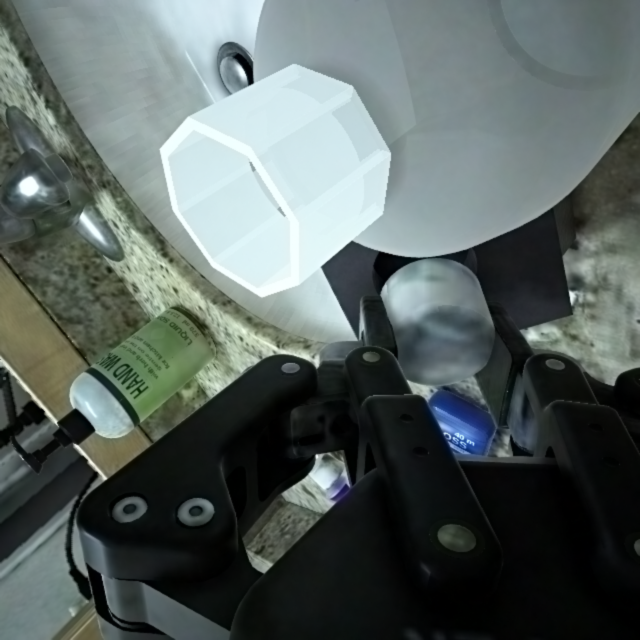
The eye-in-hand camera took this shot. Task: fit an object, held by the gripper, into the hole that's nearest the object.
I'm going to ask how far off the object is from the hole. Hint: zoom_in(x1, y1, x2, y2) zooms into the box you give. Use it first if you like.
zoom_in(340, 180, 560, 400)
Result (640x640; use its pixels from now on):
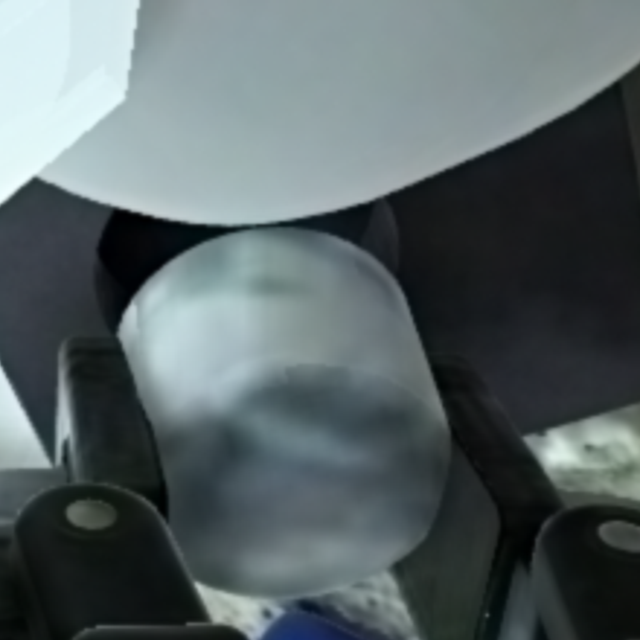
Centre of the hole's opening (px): (245, 269)
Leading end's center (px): (261, 350)
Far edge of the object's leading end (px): (285, 456)
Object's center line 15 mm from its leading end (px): (281, 445)
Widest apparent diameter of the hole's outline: 309 px
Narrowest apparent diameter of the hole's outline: 249 px
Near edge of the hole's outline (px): (216, 140)
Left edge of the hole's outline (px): (97, 304)
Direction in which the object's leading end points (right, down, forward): [0.02, -0.64, 0.77]
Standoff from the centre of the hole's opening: 0.012 m
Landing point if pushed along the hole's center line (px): (246, 283)

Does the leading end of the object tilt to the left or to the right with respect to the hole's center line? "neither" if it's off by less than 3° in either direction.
neither

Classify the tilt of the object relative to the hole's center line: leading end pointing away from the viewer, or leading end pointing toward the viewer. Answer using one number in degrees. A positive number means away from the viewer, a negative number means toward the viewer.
-1

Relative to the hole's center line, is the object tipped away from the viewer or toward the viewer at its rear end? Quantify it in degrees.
1° away
